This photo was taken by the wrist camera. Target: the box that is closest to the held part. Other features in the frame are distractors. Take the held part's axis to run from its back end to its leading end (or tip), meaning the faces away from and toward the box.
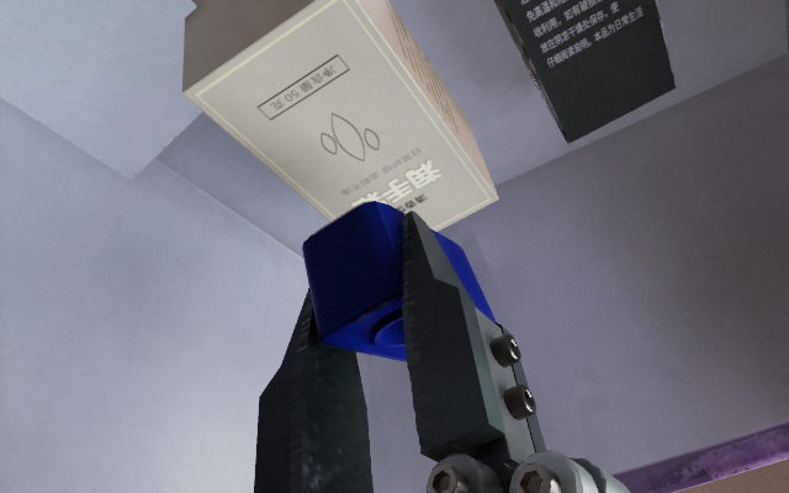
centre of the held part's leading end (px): (387, 244)
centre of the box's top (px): (364, 155)
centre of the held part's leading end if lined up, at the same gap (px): (388, 255)
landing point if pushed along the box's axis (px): (363, 143)
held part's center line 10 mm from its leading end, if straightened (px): (395, 276)
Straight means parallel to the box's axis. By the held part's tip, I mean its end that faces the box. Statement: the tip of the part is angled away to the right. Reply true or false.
false
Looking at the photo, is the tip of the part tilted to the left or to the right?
To the left.
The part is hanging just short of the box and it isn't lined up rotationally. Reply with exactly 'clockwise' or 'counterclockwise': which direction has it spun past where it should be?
counterclockwise
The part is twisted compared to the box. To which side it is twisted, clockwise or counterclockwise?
Counterclockwise
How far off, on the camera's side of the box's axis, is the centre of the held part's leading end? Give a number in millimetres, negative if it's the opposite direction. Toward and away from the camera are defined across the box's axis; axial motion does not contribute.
4.3
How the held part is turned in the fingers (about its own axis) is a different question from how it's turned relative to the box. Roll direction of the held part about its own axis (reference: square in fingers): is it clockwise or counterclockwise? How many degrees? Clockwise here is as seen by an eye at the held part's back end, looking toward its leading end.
0 degrees
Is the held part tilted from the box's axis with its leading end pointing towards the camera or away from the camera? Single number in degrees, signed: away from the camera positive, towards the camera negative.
-11
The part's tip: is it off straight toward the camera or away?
Toward, by 11°.
